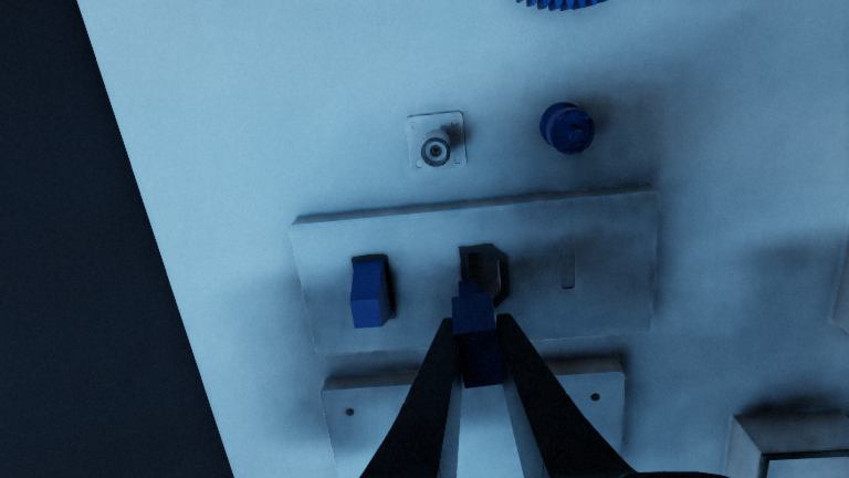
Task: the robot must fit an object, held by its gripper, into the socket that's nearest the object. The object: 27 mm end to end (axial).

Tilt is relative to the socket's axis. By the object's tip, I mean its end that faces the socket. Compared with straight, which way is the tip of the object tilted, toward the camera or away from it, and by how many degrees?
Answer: Toward the camera, 10°
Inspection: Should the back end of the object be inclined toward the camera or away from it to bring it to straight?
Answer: The back end should be inclined 10° toward the camera.
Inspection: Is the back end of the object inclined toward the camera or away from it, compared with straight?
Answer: The back end is inclined 10° away from the camera.
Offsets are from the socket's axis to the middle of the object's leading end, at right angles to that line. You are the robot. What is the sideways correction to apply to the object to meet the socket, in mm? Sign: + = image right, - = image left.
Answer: +4.4 mm
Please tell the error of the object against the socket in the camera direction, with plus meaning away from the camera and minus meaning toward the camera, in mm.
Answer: +4.7 mm
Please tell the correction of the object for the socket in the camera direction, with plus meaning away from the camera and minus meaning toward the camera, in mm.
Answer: -4.7 mm
